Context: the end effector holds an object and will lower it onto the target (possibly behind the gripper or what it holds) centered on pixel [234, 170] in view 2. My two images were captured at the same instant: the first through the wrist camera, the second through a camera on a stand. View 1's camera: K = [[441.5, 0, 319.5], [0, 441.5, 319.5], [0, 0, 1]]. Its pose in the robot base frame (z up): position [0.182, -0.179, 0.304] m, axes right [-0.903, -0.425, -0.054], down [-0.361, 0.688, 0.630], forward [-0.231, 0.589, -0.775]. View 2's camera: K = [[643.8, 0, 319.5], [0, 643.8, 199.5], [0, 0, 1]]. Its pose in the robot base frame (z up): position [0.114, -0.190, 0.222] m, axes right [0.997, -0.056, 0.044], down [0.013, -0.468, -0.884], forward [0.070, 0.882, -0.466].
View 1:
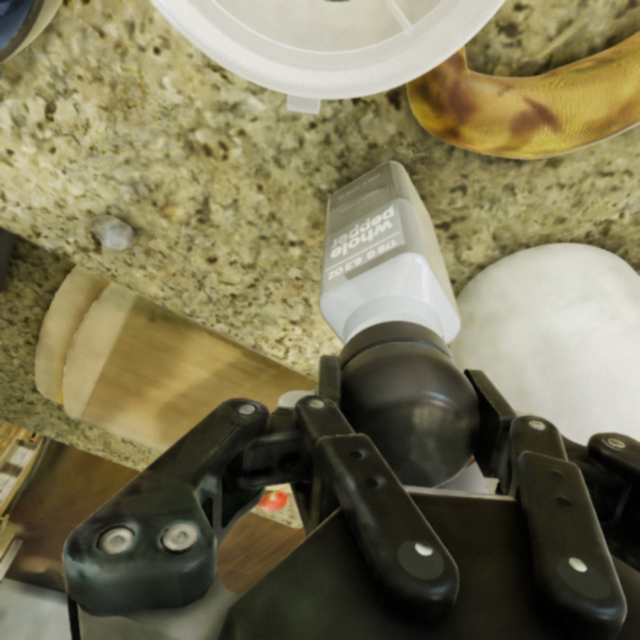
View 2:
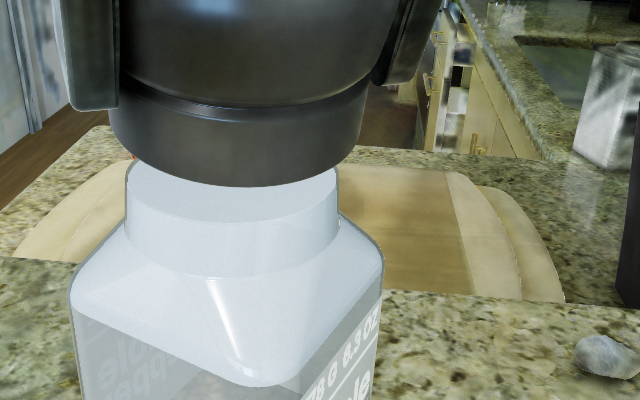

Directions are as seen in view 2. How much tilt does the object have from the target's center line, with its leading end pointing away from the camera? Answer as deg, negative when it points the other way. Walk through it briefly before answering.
Leading end at (237, 117)
20 mm back along its center line: (241, 16)
If it were straight, that would be at (235, 11)
The difference has a component of 4.0 px closer to the camera
At about 1.22 px/mm, that's 4.0 / 1.22 = 3.3 mm
Its back end leans asin(3.3 / 20) = 9° that way, so its leading end points farther from the camera
Answer: 9

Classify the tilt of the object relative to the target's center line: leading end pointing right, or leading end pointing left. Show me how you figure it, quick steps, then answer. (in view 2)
Leading end at (237, 117)
20 mm back along its center line: (241, 16)
If it were straight, that would be at (235, 11)
The difference has a component of 5.4 px right
At about 5.73 px/mm, that's 5.4 / 5.73 = 0.9 mm
Its back end leans asin(0.9 / 20) = 3° that way, so its leading end points left
Answer: left

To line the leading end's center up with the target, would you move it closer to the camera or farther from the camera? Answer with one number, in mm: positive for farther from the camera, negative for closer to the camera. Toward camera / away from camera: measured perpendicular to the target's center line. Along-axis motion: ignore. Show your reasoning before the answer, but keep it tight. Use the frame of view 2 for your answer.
View 2: leading end at (237, 117), target at (234, 170)
View 1: leading end at (393, 371), target at (393, 352)
Let g be the gap along the axis, d the offset away from view 2's camera, and s the offset to the right in view 2
s ≈ 0.8 mm
In view 2 it looks 10.2 mm out along the axis: 0.9 g + 0.43 d = 10.2
In view 1 it looks -0.8 mm across the axis (right is positive): -0.53 d - 0.85 s = -0.8
Solving: g = 11.2 mm, d = 0.2 mm
Answer: -0.2

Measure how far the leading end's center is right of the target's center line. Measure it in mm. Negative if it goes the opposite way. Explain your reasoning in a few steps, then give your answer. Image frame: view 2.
Leading end at (237, 117), target at (234, 170)
Gap along the axis ≈ 11.1 mm
Pushed straight on, it lands at (238, 169)
Its miss has a component of 3.9 px right
Scale that way ≈ 5.04 px/mm
Offset = 3.9 / 5.04 = 0.8 mm
Answer: 0.8
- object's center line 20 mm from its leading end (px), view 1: (399, 403)
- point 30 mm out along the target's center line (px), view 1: (400, 408)
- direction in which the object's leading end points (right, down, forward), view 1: [0.04, -0.49, 0.87]
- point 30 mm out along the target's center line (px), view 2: (231, 17)
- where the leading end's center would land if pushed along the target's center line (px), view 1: (391, 352)
